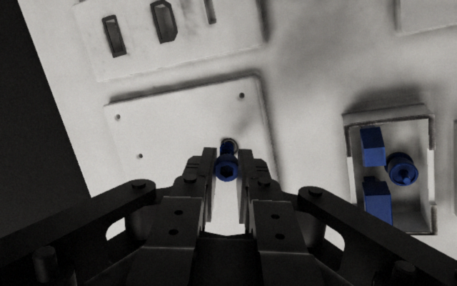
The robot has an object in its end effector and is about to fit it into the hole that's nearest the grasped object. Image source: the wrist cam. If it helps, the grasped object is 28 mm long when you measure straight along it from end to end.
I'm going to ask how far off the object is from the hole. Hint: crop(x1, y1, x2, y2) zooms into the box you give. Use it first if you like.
crop(160, 90, 260, 190)
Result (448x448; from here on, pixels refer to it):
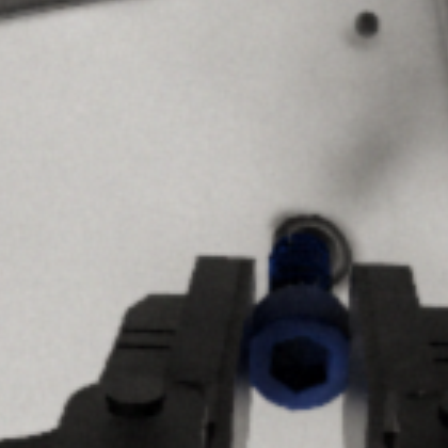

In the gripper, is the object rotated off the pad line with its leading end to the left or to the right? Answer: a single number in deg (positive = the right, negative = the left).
-1

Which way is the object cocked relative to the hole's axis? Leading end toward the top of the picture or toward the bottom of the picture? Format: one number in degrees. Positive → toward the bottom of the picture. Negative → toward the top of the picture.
-4

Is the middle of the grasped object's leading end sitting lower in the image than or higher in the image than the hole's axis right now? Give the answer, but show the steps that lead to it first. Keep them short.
Leading end at (299, 258), hole at (310, 253)
Gap along the axis ≈ 9.6 mm
Pushed straight in, it lands at (321, 234)
Its miss has a component of 19.7 px toward the top of the picture
Scale that way ≈ 6.72 px/mm
Offset = 19.7 / 6.72 = 2.9 mm
Final answer: Higher
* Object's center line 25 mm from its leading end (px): (300, 351)
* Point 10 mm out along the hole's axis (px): (288, 278)
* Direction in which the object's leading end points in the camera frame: [-0.01, -0.41, 0.91]
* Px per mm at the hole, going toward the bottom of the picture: 6.7
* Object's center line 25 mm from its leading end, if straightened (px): (233, 332)
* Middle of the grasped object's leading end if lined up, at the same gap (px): (289, 277)
